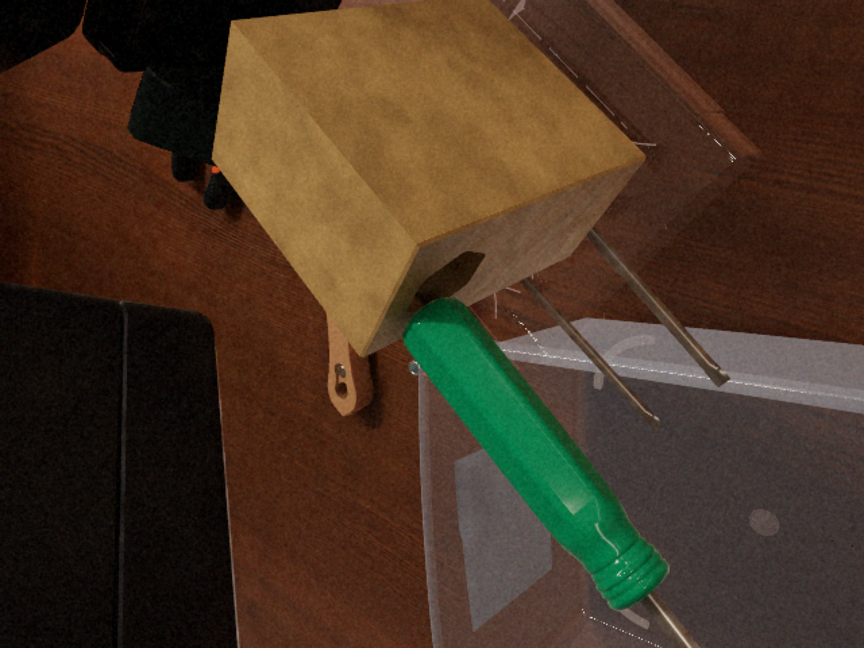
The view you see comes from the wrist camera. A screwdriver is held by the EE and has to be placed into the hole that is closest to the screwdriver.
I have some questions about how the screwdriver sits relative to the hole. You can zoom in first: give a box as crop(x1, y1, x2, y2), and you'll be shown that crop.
crop(260, 180, 680, 600)
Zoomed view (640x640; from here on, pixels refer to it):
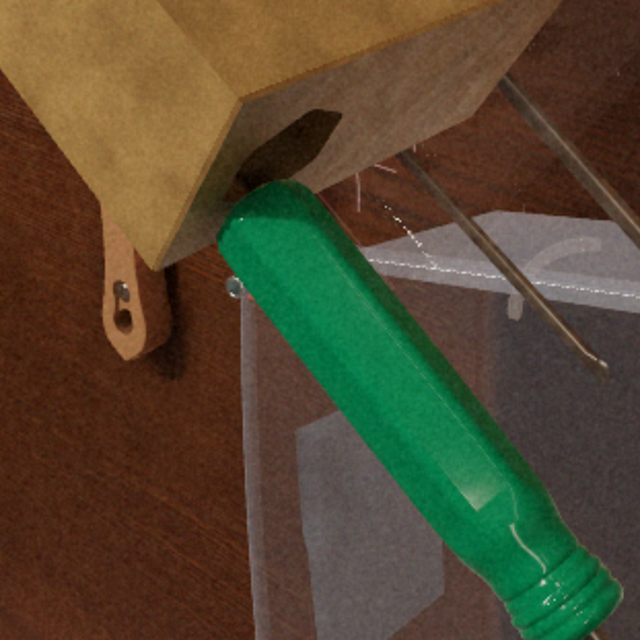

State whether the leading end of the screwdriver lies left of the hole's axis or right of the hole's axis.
left

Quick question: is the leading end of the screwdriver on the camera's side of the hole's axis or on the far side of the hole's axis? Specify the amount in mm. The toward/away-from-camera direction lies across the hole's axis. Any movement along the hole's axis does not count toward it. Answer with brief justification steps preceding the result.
Leading end at [249, 201], hole at [283, 157]
Gap along the axis ≈ 1.4 mm
Pushed straight in, it lands at [241, 191]
Its miss has a component of 0.4 px away from the camera
Scale that way ≈ 2.94 px/mm
Offset = 0.4 / 2.94 = 0.1 mm
Answer: far side, 0.1 mm

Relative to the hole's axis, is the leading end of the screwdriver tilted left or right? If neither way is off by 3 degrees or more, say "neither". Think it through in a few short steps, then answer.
Leading end at [249, 201]
50 mm back along its center line: [566, 604]
If it were straight, that would be at [570, 601]
The difference has a component of 5.4 px left
At about 10.74 px/mm, that's 5.4 / 10.74 = 0.5 mm
Its back end leans asin(0.5 / 50) = 1° that way, so its leading end points right
Answer: neither

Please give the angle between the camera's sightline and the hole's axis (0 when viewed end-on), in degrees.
72 degrees

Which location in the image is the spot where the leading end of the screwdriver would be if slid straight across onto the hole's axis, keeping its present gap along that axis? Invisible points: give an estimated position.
[291, 167]
